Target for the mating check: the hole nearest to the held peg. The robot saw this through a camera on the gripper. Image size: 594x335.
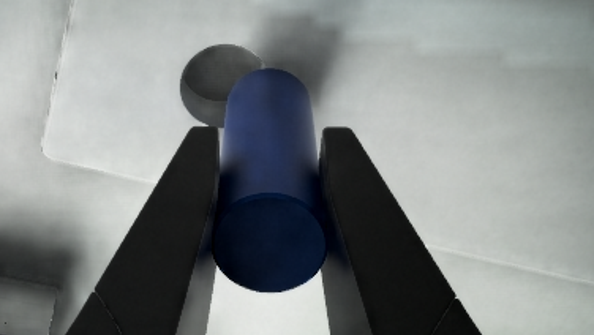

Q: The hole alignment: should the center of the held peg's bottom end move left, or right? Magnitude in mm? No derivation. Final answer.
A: 7.3 mm left

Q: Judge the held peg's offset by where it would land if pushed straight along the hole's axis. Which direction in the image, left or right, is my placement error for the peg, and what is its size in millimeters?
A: Right, 7.3 mm

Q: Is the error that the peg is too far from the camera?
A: Yes

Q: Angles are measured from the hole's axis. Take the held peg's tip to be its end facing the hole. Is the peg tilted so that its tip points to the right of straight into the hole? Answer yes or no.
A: yes

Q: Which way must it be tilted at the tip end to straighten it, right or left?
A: left
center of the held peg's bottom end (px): (269, 107)
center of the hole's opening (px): (225, 87)
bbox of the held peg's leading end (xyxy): [227, 67, 311, 145]
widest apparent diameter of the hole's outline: 89 px
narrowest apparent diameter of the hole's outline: 82 px
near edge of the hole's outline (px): (214, 45)
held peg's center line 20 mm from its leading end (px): (269, 153)
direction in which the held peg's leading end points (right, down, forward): [0.06, -0.44, 0.90]
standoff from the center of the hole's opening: 1.9 mm
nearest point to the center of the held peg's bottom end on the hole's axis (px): (225, 90)
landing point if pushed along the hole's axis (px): (267, 103)
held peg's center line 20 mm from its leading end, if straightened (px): (282, 153)
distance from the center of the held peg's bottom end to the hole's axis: 9.0 mm
